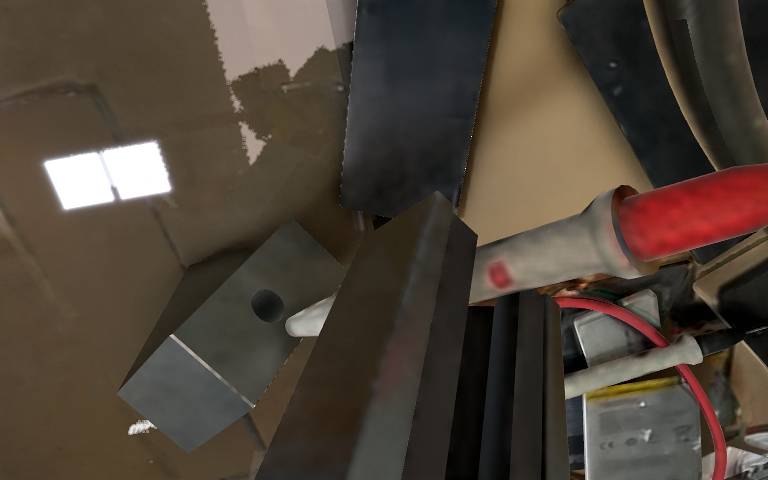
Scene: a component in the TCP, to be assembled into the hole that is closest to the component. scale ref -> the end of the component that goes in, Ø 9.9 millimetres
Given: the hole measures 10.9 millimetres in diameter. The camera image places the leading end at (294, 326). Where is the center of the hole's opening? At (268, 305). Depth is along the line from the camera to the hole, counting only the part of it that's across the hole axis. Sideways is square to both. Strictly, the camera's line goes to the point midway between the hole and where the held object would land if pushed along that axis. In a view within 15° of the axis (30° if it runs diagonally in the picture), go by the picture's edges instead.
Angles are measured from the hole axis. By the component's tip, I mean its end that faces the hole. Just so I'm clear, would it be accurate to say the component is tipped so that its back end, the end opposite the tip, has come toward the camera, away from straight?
Yes
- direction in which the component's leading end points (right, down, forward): [-0.61, 0.26, 0.75]

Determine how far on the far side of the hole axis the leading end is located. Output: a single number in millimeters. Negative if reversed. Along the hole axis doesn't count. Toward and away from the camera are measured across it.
0.5

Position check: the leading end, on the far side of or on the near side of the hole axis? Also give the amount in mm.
far side, 0.5 mm

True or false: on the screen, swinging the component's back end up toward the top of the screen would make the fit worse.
False

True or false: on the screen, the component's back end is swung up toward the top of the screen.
False
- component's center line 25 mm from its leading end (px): (340, 313)
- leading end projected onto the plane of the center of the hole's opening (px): (290, 329)
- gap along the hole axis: 2.2 mm

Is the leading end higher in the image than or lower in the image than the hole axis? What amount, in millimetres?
lower, 9.7 mm

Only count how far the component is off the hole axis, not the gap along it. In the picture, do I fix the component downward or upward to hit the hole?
Fix it upward in the picture.
